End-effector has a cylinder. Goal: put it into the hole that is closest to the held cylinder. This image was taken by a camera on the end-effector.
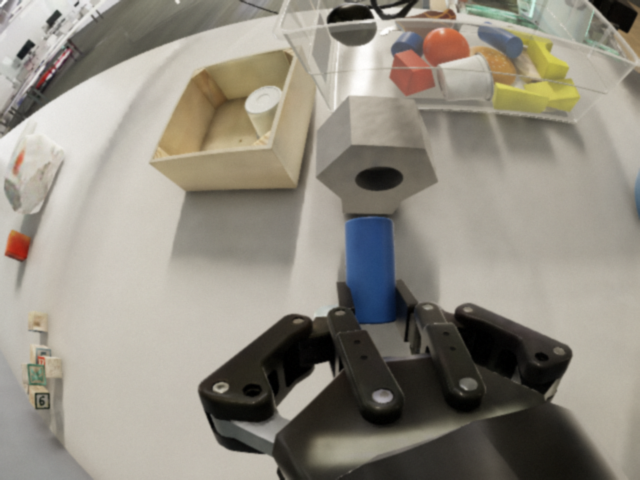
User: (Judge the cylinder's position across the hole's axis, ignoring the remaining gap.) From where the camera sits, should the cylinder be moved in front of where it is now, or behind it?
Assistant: behind

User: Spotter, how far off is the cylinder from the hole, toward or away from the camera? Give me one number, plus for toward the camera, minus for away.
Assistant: +1.9 mm

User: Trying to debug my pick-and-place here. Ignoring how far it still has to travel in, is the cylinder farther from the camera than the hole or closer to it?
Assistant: Closer

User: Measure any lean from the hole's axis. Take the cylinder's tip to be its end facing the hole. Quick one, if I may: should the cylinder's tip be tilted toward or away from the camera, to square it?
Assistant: Away

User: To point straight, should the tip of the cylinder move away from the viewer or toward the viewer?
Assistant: away

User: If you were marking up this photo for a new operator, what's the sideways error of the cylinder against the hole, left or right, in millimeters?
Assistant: Left, 7.9 mm
